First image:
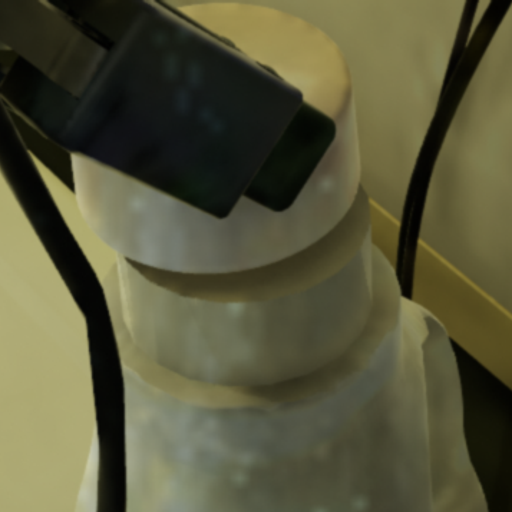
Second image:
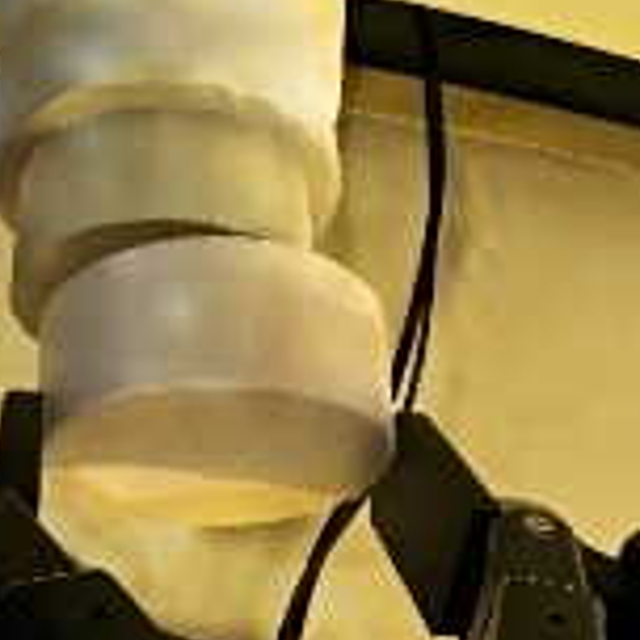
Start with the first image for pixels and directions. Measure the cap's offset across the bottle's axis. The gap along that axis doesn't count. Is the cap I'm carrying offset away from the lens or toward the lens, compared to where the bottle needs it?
It's offset away from the lens.

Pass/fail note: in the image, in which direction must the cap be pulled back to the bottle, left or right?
Right
